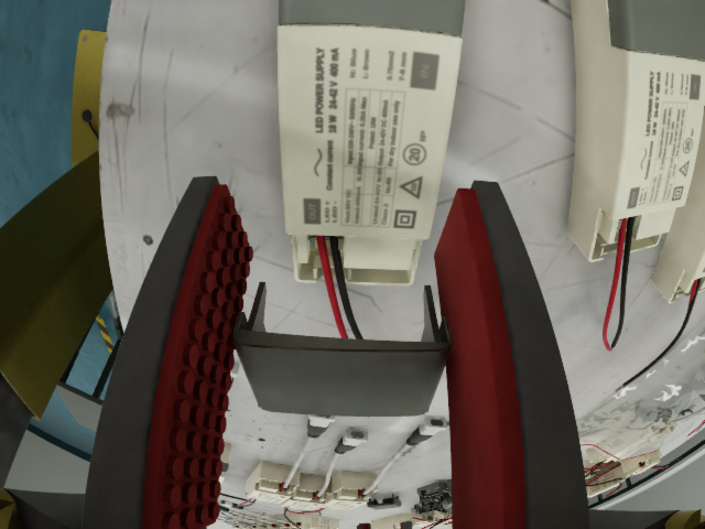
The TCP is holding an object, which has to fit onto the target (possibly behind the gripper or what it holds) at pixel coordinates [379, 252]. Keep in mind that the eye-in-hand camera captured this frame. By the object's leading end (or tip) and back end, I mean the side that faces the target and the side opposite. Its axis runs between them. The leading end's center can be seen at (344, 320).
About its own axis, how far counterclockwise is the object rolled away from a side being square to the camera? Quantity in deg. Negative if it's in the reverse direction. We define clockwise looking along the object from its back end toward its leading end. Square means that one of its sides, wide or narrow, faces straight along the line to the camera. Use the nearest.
2

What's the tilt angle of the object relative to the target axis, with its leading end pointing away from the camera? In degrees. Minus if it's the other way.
1

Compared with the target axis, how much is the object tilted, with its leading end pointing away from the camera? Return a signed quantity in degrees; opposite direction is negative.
1

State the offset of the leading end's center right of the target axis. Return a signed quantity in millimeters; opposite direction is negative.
-9

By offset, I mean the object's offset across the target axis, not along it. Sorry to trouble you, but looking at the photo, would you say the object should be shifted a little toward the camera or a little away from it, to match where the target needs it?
away

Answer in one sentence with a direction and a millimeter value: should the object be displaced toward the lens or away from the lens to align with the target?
It should be displaced 1 mm away from the lens.
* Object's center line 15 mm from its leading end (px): (342, 375)
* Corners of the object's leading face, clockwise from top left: (259, 281), (430, 285), (416, 350), (274, 346)
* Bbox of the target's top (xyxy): [343, 232, 416, 270]
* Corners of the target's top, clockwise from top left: (344, 232), (416, 235), (410, 270), (343, 269)
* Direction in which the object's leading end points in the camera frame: [0.02, -0.61, 0.79]
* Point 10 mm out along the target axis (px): (381, 275)
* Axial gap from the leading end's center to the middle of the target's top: 26 mm
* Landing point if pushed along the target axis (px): (346, 250)
